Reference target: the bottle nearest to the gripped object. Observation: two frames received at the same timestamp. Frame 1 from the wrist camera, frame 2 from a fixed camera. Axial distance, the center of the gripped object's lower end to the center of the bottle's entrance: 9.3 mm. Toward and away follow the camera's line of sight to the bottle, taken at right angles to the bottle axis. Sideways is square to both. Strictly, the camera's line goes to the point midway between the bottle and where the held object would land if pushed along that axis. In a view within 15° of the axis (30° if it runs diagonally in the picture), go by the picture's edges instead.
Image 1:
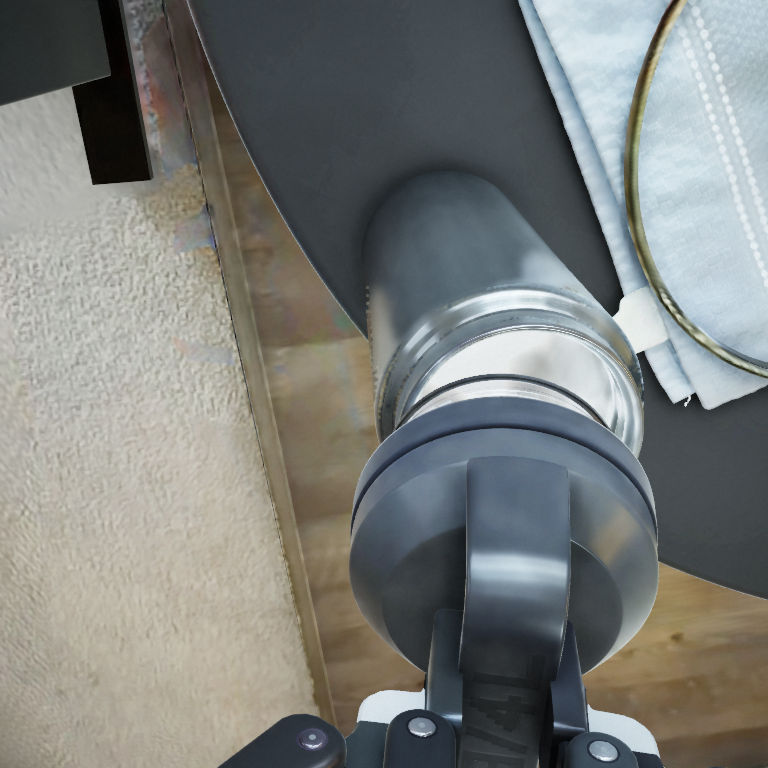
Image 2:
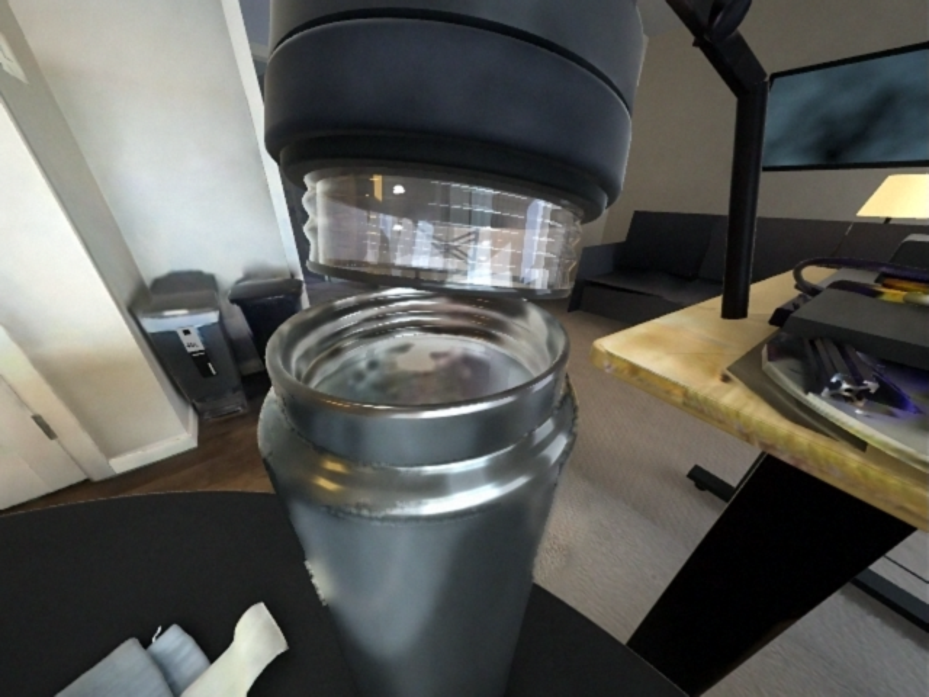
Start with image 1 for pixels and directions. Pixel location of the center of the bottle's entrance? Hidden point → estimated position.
(521, 441)

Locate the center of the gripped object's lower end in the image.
(500, 472)

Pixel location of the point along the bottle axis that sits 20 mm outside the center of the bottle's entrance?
(535, 474)

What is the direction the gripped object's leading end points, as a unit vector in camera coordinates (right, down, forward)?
[0.12, -0.51, 0.85]

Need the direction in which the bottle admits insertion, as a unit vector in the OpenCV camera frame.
[-0.05, -0.40, 0.91]

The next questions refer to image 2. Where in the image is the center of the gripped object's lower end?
(443, 280)

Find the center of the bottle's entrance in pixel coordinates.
(427, 322)

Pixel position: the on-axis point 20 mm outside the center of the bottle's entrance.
(424, 243)

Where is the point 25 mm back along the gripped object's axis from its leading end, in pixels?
(453, 180)

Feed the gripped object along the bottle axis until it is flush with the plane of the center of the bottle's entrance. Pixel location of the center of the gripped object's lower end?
(444, 311)

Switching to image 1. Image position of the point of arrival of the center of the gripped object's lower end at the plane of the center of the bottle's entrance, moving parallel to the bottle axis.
(494, 456)

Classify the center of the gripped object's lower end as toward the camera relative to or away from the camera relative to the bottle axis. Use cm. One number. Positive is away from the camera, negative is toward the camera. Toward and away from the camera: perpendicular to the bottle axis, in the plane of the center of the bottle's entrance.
0.2

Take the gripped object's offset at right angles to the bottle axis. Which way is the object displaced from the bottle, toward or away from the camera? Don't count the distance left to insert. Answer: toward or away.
away

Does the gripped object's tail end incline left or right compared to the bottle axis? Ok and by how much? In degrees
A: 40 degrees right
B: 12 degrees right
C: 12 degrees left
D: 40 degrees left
C

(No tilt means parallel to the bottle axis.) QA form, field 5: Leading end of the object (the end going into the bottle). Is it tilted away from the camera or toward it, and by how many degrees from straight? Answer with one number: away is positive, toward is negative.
-3°

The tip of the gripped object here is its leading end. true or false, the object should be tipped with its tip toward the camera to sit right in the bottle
false
